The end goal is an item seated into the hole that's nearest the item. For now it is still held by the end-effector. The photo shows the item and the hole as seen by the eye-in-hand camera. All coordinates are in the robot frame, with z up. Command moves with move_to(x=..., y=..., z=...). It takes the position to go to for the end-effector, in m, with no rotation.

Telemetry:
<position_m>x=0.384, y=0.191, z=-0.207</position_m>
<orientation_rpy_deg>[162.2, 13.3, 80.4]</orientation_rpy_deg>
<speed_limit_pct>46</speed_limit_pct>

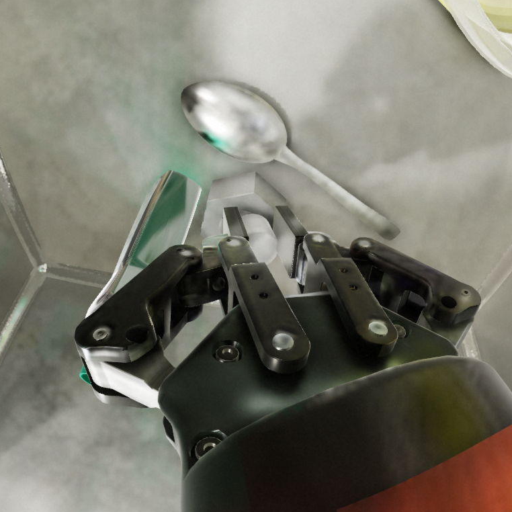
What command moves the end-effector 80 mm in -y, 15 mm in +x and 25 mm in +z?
move_to(x=0.399, y=0.111, z=-0.182)

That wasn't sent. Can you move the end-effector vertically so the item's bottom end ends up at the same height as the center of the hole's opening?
move_to(x=0.384, y=0.191, z=-0.211)
